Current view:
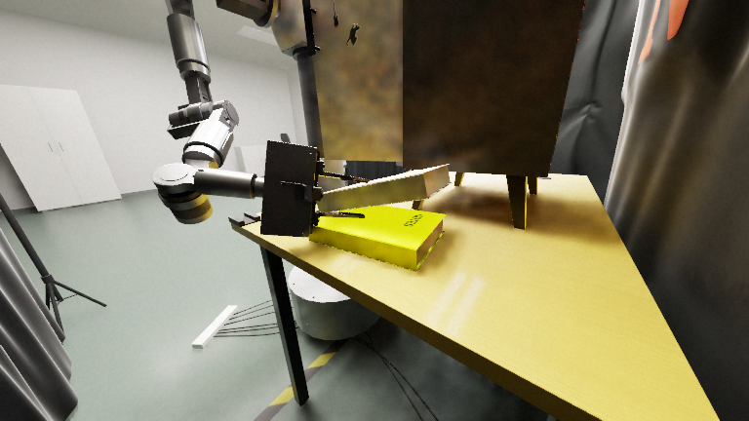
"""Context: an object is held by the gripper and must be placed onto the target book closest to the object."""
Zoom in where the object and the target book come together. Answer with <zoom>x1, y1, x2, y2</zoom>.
<zoom>240, 70, 500, 330</zoom>
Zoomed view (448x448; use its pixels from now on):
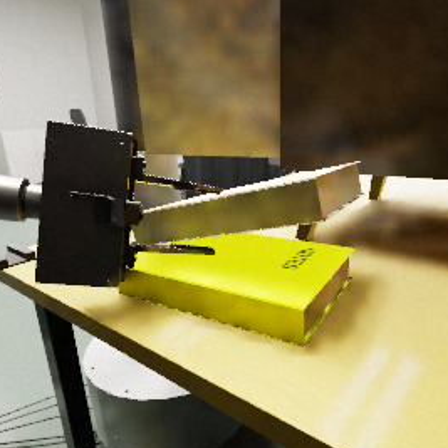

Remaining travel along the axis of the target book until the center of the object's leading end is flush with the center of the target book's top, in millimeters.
38.2 mm

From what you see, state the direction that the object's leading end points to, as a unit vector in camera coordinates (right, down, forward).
[0.22, 0.96, 0.16]

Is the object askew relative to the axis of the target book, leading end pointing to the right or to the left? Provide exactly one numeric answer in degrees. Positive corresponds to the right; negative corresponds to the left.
11

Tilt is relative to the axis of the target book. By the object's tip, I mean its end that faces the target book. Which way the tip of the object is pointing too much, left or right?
It points too much to the right.

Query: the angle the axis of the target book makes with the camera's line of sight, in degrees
69°

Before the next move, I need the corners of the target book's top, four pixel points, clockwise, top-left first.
x=113, y=263, x=198, y=226, x=354, y=248, x=304, y=308

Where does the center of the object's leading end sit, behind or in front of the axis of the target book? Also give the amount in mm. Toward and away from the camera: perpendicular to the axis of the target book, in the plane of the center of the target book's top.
Can't tell exactly from this view: probably between 17.0 mm behind and 41.0 mm behind. I'd look again from closer, or from another side.

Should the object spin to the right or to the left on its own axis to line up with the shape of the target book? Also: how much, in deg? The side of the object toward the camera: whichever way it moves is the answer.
0°

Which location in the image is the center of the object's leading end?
x=252, y=220

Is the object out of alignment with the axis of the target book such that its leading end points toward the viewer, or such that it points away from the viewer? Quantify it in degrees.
Toward, 9°

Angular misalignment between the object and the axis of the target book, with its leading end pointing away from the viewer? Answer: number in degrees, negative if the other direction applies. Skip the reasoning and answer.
-9

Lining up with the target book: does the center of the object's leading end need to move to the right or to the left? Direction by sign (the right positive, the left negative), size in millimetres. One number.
-20.7

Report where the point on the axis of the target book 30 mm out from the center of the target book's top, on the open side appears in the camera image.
x=235, y=232

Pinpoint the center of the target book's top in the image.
x=236, y=255

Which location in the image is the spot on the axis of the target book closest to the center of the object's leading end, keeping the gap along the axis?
x=235, y=225

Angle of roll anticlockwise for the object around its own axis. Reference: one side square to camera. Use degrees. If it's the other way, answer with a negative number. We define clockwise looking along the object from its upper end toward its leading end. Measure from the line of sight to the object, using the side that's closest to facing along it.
-30

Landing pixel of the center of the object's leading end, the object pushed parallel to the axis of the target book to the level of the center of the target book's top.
x=253, y=249
